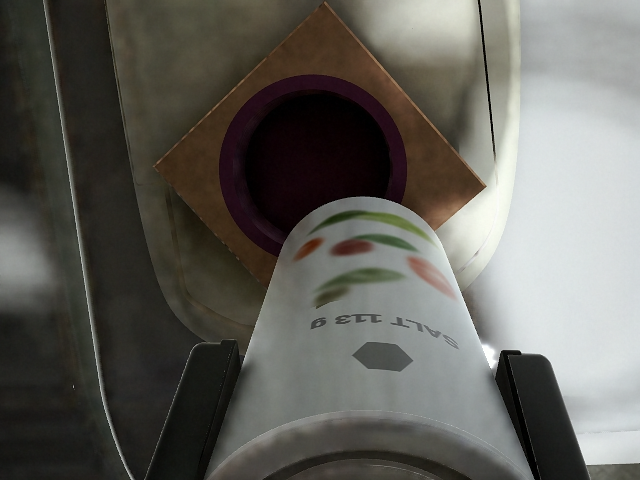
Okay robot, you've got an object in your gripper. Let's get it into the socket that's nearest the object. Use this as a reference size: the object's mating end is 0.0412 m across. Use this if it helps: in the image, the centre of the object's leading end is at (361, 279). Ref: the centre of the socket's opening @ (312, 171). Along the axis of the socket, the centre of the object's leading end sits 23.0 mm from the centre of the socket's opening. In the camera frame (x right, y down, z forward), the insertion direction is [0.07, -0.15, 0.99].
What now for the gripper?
Tilt the object's tail end 10° toward the top of the picture, pivoting on its leading end. Shift the object 13.8 mm left and 24.7 mm toward the top of the picture. Then guide it straight in.
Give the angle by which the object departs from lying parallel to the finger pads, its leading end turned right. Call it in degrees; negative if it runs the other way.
-1
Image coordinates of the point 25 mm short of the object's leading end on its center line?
(362, 326)
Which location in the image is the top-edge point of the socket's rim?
(311, 89)
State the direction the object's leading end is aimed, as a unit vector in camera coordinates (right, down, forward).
[0.05, -0.32, 0.95]
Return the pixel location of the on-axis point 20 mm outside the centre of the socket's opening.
(305, 175)
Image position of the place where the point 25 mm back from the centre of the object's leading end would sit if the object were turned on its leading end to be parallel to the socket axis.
(361, 306)
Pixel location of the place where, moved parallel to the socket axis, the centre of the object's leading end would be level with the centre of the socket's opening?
(362, 261)
